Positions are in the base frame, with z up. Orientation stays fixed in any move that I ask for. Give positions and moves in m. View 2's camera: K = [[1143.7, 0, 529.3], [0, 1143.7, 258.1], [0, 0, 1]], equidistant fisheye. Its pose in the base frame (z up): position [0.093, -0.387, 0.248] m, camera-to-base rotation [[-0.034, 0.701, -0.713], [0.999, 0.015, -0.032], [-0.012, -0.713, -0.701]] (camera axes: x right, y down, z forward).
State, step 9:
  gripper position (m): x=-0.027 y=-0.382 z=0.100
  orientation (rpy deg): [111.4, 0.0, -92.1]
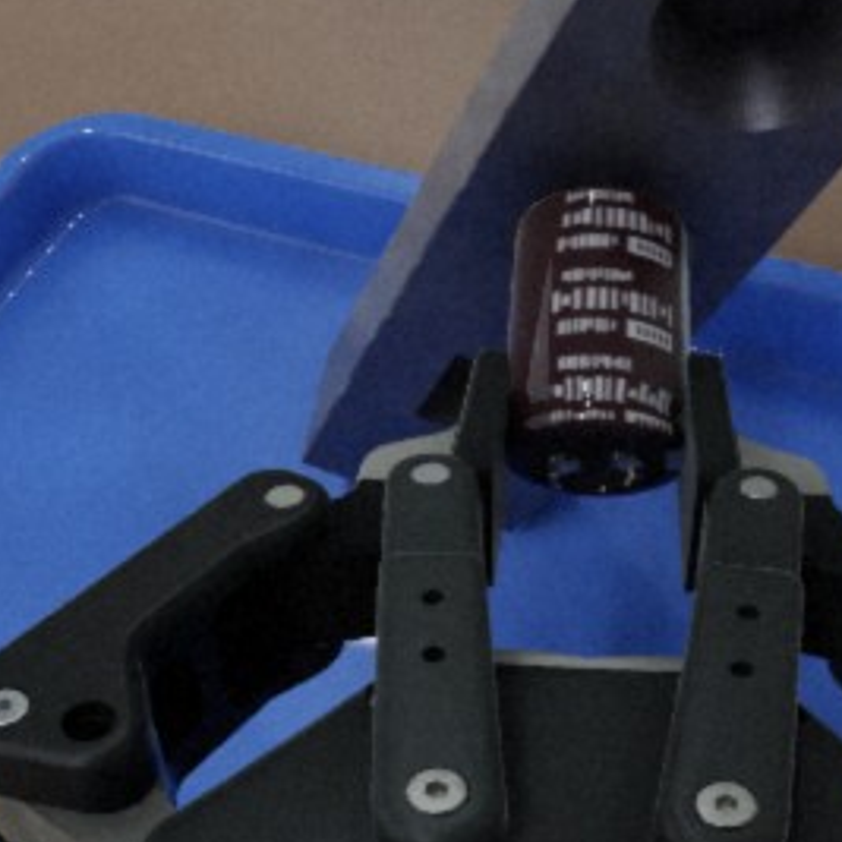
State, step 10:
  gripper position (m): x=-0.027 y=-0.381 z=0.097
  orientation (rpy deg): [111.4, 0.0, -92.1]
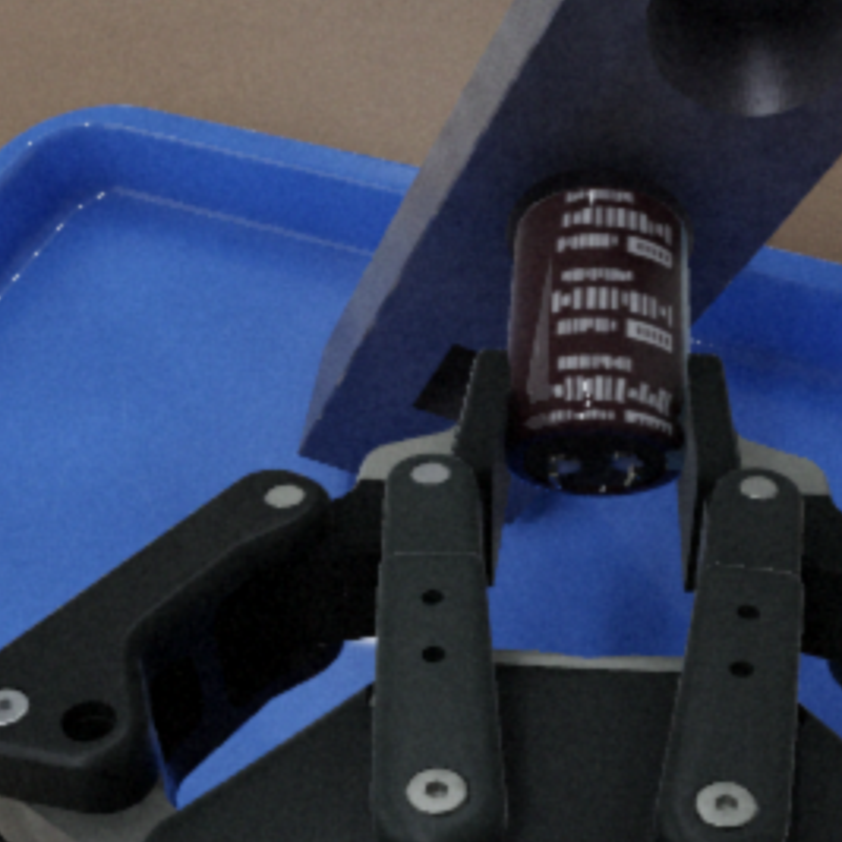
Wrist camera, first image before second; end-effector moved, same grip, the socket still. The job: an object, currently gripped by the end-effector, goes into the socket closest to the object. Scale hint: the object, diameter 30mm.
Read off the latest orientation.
[111.4, 0.0, -92.1]

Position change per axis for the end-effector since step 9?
x=0.000 y=0.001 z=-0.003

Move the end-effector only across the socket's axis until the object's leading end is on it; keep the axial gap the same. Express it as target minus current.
x=0.000 y=0.000 z=-0.008

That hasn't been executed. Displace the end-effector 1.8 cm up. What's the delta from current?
x=0.000 y=0.000 z=0.018
